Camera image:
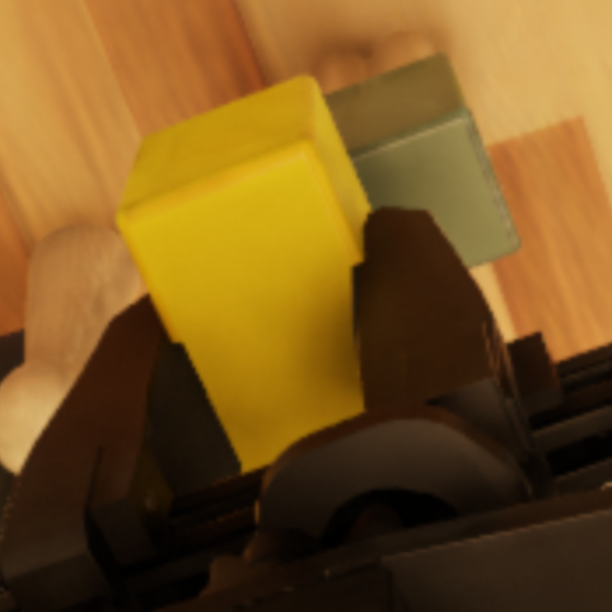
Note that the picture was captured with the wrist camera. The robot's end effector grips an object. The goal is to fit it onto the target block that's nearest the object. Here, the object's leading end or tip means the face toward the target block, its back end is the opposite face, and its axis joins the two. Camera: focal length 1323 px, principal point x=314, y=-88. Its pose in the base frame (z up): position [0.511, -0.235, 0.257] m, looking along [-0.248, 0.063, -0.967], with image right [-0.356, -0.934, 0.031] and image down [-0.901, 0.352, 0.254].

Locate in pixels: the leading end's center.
x=300, y=271
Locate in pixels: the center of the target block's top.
x=416, y=212
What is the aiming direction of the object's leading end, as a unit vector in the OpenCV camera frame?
[0.00, -0.21, 0.98]
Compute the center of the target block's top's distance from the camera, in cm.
22.7 cm
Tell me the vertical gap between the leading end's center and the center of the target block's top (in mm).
14.9
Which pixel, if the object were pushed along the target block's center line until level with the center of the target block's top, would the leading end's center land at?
x=298, y=225
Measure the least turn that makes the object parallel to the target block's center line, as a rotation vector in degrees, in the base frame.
[1, -3, 0]
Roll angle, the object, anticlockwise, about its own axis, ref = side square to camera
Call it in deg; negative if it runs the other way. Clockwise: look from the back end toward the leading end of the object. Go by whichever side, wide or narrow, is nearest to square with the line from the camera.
24
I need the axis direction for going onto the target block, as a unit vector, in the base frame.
[0.00, 0.00, -1.00]
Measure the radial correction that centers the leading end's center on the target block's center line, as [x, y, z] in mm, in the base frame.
[-5.1, -19.2, 0.0]
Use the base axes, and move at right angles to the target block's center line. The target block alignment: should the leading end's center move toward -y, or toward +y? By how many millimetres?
19.2 mm -y
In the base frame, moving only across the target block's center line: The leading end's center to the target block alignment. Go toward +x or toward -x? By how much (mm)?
5.1 mm -x
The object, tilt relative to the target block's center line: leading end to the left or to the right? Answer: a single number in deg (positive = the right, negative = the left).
1
